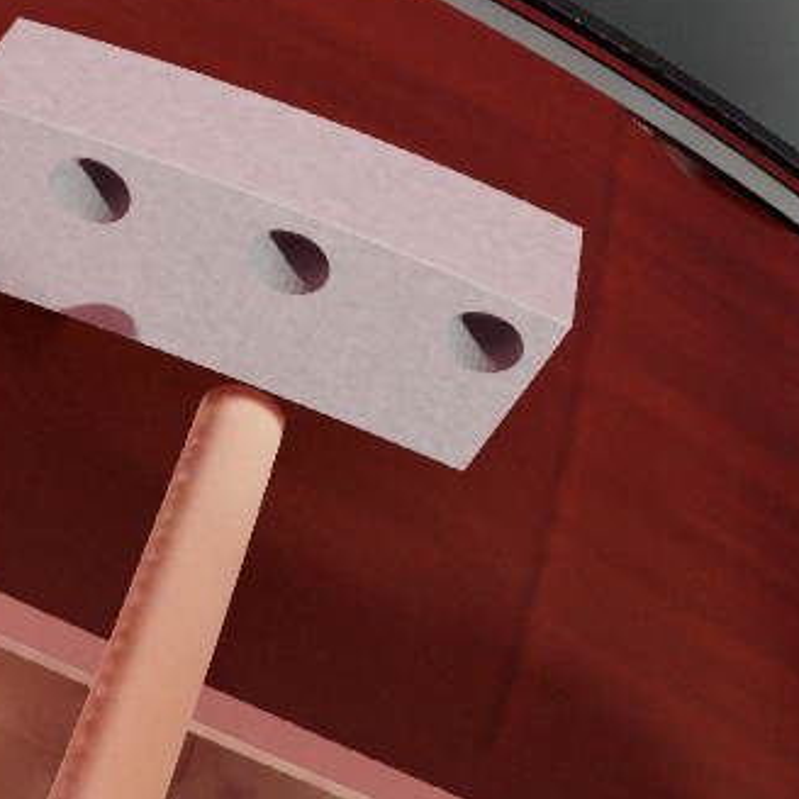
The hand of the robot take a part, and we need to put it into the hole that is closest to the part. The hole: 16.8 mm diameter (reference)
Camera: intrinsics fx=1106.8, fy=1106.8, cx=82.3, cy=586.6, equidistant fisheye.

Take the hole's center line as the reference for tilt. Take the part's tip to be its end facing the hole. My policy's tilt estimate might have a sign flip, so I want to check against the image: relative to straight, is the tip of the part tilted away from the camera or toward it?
The tip is tilted away from the camera.
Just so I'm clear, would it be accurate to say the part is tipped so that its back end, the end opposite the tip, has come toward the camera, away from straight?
Yes
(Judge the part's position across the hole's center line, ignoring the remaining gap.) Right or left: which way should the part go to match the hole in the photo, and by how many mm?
Left, 2.0 mm
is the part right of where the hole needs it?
yes
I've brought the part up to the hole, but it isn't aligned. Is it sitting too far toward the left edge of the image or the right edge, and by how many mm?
The right edge, 2.0 mm
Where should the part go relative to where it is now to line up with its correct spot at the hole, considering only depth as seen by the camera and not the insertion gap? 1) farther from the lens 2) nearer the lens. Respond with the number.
2
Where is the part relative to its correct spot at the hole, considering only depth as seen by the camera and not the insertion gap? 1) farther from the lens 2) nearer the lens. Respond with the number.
1
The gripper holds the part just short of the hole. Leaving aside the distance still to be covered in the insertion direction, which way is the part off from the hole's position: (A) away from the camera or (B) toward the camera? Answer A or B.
A
